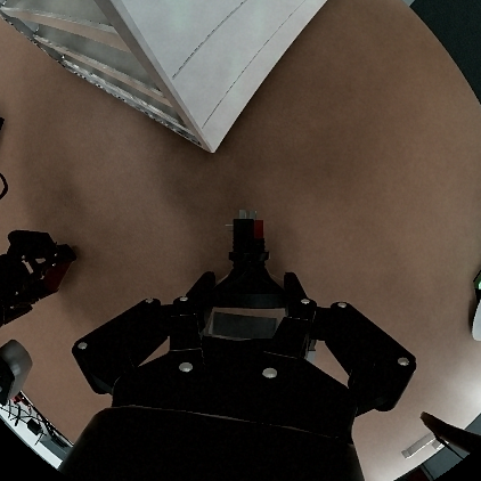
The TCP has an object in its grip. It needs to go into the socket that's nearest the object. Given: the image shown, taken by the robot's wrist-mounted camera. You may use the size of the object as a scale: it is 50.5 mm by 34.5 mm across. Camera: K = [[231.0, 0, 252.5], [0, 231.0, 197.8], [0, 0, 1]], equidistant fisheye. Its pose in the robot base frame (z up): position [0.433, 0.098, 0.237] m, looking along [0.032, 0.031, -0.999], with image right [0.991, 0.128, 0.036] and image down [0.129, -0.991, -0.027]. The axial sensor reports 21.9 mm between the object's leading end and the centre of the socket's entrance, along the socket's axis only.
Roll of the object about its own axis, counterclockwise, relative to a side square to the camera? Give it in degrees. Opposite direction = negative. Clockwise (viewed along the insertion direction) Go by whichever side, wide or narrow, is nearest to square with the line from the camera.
-4.5
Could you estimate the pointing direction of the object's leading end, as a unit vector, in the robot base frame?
[0.13, -0.99, 0.08]
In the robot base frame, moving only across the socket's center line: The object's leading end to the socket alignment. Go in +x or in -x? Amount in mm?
0.0 mm
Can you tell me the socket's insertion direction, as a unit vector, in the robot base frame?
[0.00, -1.00, 0.00]
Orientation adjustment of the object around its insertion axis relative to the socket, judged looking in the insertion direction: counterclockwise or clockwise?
counterclockwise
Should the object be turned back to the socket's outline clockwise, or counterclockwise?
counterclockwise
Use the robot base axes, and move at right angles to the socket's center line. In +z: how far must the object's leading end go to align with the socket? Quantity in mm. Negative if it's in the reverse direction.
0.0
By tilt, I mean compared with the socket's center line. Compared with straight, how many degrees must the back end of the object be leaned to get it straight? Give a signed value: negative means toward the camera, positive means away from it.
-4.0°
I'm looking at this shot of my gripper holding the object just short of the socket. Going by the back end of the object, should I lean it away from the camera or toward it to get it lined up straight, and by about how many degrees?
Toward the camera, 4.0°
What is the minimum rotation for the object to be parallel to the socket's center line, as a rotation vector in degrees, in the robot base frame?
[5, 0, -8]
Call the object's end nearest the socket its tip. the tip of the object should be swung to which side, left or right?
left
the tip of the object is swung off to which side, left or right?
right
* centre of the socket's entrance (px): (245, 326)
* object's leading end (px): (249, 300)
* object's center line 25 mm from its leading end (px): (249, 266)
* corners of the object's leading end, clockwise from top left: (219, 292), (283, 293), (286, 308), (209, 307)
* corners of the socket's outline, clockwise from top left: (214, 311), (277, 318), (283, 341), (207, 333)
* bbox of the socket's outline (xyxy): [207, 311, 283, 341]
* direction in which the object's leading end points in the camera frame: [0.01, 0.99, -0.11]
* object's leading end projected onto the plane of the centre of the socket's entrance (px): (245, 326)
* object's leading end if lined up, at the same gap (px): (249, 300)
